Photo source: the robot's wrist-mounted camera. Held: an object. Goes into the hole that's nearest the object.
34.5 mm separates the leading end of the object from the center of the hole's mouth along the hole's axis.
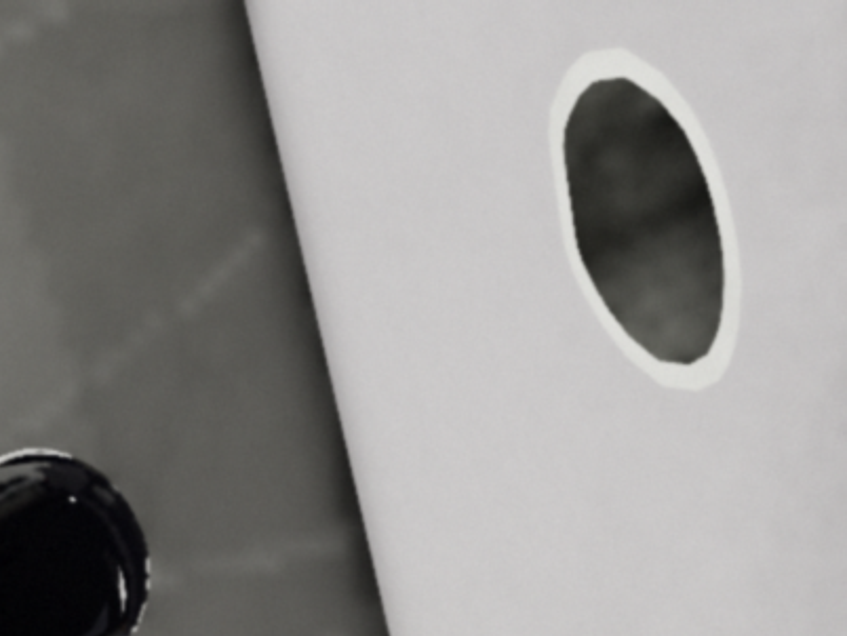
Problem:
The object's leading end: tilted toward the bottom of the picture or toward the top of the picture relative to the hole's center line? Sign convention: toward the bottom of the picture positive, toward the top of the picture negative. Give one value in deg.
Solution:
-2
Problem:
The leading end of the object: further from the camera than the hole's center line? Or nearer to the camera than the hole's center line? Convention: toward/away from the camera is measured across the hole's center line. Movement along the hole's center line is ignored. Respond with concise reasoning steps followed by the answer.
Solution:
Leading end at [134, 517], hole at [642, 225]
Gap along the axis ≈ 34.5 mm
Pushed straight in, it lands at [681, 254]
Its miss has a component of 23.5 px nearer to the camera
Scale that way ≈ 9.98 px/mm
Offset = 23.5 / 9.98 = 2.4 mm
Answer: nearer
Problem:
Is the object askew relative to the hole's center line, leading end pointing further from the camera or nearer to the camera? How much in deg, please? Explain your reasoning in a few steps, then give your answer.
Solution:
If it were straight, the object would be seen about 76° from end-on
It's seen about 86° from end-on
Its back end leans 86 - 76 = 10° further from the camera, so its leading end points nearer to the camera
Answer: nearer, 10°
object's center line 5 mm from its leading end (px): [49, 561]
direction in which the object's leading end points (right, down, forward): [0.89, -0.46, 0.00]
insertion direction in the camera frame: [0.88, -0.43, 0.18]
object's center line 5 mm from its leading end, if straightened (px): [49, 558]
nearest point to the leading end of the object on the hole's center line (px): [105, 480]
